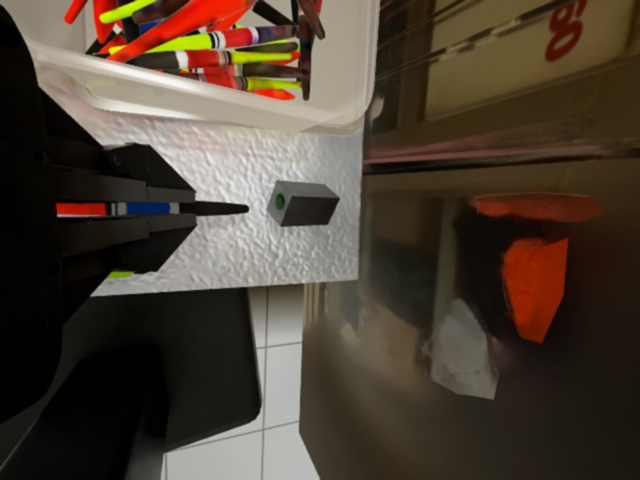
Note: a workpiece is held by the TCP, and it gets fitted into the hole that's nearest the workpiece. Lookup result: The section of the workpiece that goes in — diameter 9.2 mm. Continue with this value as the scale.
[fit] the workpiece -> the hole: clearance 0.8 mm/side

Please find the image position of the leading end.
(248,208)

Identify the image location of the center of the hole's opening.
(279,201)

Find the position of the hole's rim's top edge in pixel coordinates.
(279,193)

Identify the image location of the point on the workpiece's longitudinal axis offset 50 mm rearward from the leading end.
(161,208)

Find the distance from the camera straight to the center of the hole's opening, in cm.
21.1 cm

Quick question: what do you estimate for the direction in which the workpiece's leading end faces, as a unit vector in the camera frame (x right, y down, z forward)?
[0.76, -0.06, 0.64]

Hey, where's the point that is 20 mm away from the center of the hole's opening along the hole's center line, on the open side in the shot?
(254,201)

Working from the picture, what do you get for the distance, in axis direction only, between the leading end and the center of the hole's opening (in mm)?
24.3 mm

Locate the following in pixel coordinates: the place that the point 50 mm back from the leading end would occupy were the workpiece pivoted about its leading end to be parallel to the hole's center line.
(162,208)

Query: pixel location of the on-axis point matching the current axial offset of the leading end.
(248,200)

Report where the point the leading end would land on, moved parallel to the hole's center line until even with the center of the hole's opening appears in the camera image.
(279,209)

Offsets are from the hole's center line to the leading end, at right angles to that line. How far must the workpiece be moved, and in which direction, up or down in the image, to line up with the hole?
5.0 mm up

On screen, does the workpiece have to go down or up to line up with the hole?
Up

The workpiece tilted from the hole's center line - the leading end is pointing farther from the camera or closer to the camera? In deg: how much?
closer, 2.6 degrees

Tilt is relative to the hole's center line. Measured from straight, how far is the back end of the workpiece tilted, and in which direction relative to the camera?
2.6°, away from the camera

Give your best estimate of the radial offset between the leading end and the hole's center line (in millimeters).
5.0 mm
